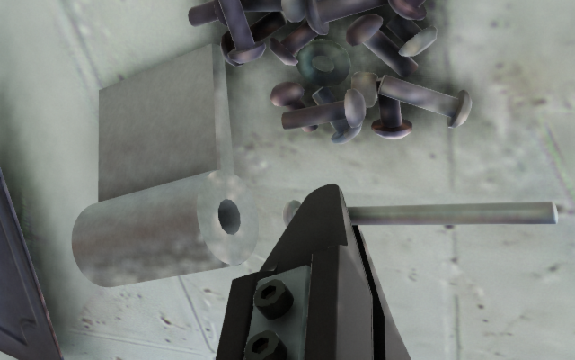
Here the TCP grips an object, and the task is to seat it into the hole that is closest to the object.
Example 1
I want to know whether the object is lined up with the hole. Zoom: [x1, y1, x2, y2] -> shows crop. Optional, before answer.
[140, 90, 410, 360]
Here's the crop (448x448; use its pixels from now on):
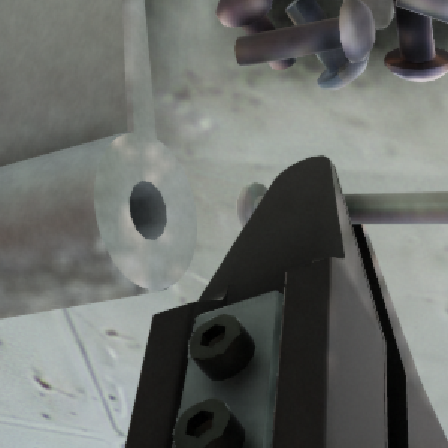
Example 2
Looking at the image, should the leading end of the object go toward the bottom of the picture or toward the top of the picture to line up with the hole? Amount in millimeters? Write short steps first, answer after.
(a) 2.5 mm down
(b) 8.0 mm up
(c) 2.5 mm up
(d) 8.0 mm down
Leading end at (245, 208), hole at (148, 210)
Gap along the axis ≈ 13.8 mm
Pushed straight in, it lands at (164, 225)
Its miss has a component of 18.1 px toward the bottom of the picture
Scale that way ≈ 7.21 px/mm
Offset = 18.1 / 7.21 = 2.5 mm
Answer: c
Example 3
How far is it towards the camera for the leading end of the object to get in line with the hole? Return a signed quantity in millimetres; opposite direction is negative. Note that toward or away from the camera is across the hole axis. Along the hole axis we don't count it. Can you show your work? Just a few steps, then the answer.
Leading end at (245, 208), hole at (148, 210)
Gap along the axis ≈ 13.8 mm
Pushed straight in, it lands at (164, 225)
Its miss has a component of 12.4 px further from the camera
Scale that way ≈ 4.45 px/mm
Offset = 12.4 / 4.45 = 2.8 mm
Answer: 2.8
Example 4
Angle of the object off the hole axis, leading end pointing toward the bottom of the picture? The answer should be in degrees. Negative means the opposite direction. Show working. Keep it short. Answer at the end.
Leading end at (245, 208)
20 mm back along its center line: (365, 205)
If it were straight, that would be at (377, 179)
The difference has a component of 22.3 px toward the bottom of the picture
At about 8.21 px/mm, that's 22.3 / 8.21 = 2.7 mm
Its back end leans asin(2.7 / 20) = 8° that way, so its leading end points toward the top of the picture
Answer: -8
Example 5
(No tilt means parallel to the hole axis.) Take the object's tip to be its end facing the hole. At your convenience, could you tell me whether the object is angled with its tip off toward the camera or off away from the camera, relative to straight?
Away
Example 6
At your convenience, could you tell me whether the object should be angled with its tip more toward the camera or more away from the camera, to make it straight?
Toward
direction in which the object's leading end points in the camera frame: [-0.73, 0.05, 0.68]
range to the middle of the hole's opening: 15.4 cm
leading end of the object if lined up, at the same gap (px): (229, 192)
